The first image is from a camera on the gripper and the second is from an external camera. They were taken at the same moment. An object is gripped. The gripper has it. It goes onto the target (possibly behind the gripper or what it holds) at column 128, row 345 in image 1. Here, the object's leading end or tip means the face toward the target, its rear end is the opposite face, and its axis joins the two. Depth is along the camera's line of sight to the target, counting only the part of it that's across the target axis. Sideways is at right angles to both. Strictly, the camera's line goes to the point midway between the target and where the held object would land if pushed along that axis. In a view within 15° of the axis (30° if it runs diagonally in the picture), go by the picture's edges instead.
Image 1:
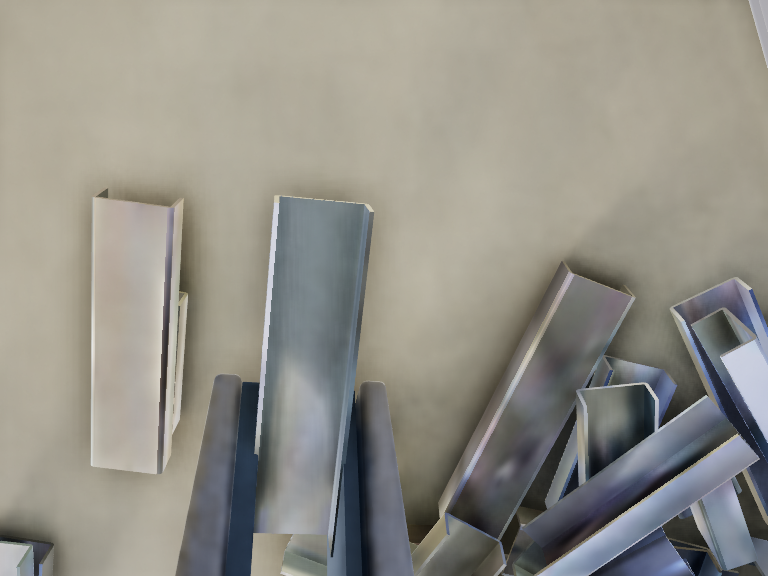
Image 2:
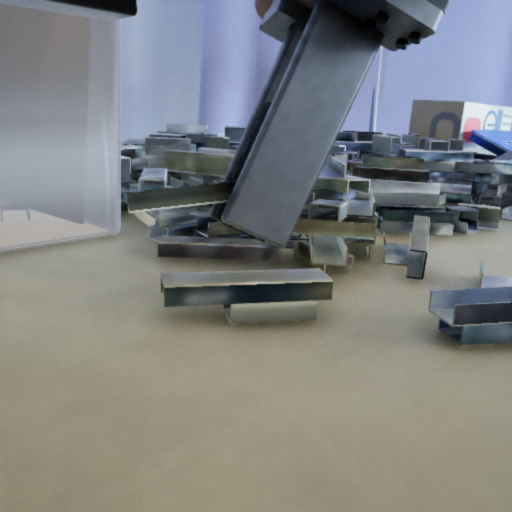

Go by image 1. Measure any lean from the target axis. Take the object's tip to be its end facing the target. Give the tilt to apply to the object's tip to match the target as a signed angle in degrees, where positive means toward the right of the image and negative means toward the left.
+5°
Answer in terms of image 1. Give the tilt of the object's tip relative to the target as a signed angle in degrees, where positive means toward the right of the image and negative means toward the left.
-5°
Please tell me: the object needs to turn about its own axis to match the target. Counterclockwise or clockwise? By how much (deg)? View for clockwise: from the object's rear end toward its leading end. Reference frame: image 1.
Clockwise, 1°
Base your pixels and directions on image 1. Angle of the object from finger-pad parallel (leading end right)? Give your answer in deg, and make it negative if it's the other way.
0
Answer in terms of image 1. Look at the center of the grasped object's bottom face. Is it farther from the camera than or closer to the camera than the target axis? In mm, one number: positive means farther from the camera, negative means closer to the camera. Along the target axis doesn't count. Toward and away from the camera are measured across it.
-16.7
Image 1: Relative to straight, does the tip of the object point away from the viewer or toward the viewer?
away
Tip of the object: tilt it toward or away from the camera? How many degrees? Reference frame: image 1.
Toward, 8°
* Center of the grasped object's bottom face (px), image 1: (305, 375)
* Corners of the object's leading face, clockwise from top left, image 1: (274, 194), (368, 203), (331, 532), (247, 530)
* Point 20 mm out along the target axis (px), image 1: (82, 408)
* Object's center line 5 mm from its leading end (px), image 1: (306, 389)
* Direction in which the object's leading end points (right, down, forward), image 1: [-0.14, -0.27, 0.95]
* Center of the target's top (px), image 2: (246, 275)
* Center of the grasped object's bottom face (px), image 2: (206, 203)
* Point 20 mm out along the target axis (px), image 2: (249, 207)
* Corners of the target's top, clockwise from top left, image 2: (159, 271), (318, 267), (334, 279), (163, 285)
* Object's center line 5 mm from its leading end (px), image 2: (205, 188)
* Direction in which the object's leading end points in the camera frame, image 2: [0.10, 0.98, 0.16]
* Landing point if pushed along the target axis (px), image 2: (206, 250)
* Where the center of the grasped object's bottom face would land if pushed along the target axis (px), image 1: (314, 328)
